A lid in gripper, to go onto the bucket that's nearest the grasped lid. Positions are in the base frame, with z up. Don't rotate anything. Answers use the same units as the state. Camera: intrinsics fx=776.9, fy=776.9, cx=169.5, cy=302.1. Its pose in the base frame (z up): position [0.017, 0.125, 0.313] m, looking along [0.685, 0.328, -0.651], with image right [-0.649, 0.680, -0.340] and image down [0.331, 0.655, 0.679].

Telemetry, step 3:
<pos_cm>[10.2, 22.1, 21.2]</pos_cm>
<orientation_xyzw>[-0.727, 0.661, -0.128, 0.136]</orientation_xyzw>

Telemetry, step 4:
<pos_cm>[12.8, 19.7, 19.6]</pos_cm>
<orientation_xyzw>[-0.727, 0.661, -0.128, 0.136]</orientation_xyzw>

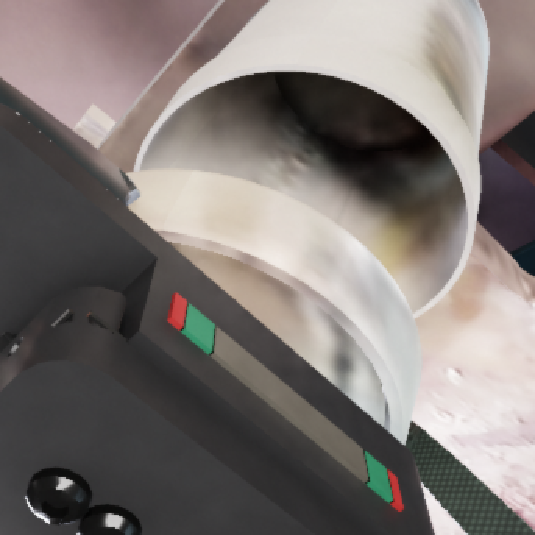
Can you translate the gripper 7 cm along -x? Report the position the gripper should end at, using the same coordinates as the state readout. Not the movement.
[5.8, 19.7, 19.6]
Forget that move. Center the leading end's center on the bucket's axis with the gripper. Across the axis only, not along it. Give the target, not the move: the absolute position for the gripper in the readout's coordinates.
[11.8, 20.0, 19.6]
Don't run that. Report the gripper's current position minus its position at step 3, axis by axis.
[2.6, -2.4, -1.6]
